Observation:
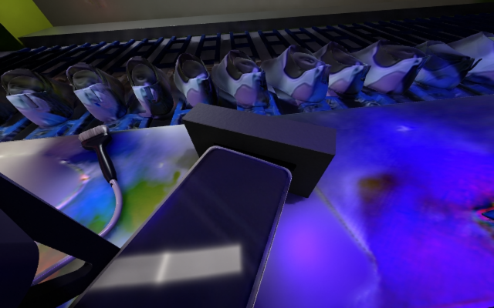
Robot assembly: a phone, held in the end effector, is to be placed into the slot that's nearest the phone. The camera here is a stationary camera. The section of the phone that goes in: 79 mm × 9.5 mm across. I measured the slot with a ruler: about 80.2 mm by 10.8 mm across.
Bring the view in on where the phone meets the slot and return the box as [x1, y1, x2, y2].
[80, 28, 360, 308]
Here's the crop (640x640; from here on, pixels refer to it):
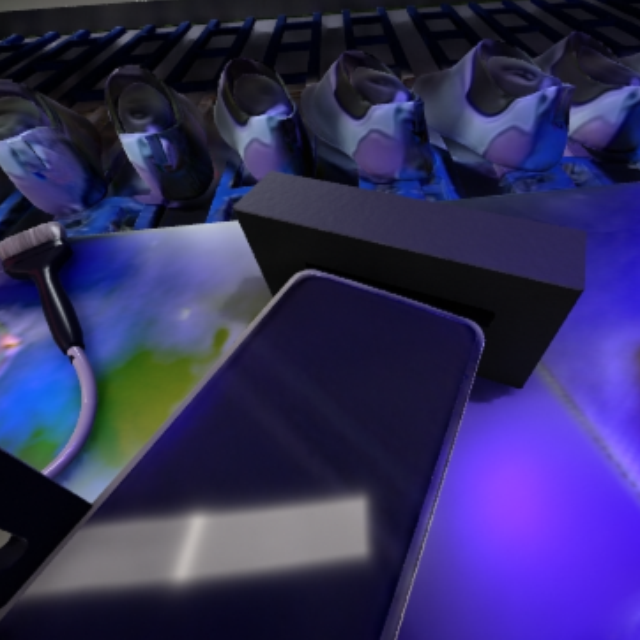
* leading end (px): [388, 298]
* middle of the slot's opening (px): [393, 293]
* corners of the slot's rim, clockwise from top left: [304, 261], [496, 312], [490, 328], [309, 278]
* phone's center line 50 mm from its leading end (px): [323, 409]
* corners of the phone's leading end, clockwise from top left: [311, 266], [478, 319], [473, 334], [315, 281]
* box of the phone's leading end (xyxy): [311, 266, 478, 334]
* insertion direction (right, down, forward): [0.36, -0.72, 0.59]
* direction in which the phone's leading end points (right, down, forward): [0.41, -0.67, 0.62]
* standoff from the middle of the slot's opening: 4.4 mm
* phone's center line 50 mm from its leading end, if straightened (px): [332, 416]
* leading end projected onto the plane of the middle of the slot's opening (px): [392, 290]
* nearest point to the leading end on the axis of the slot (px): [389, 301]
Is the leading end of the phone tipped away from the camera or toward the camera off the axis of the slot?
away
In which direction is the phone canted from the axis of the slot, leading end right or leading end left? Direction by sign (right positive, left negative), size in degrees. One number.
4
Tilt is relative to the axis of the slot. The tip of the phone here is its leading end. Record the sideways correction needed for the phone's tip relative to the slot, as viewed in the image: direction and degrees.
Left, 4°
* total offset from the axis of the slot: 1.7 mm
